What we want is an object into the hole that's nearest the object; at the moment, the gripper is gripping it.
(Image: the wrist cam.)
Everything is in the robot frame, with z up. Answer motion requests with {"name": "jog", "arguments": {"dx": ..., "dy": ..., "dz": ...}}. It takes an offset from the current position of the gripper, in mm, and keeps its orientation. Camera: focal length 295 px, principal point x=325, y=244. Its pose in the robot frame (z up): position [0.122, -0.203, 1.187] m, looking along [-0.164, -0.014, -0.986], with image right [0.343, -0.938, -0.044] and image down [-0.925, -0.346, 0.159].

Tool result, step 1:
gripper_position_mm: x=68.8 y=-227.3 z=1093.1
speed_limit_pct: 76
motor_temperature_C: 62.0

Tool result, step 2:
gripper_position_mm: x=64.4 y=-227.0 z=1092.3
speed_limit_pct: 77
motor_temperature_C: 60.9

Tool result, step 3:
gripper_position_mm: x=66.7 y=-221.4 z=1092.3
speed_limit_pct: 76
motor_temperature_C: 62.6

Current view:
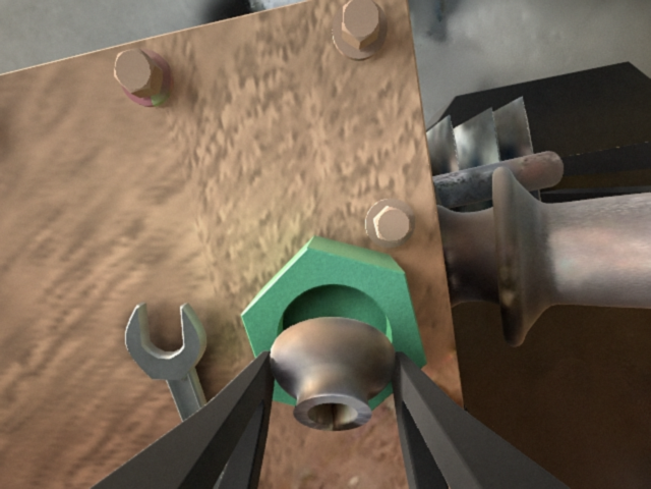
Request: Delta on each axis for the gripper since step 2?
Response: x=2.3 y=5.6 z=0.0
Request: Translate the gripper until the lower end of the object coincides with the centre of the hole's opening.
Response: {"name": "jog", "arguments": {"dx": -0.4, "dy": -0.5, "dz": -10.9}}
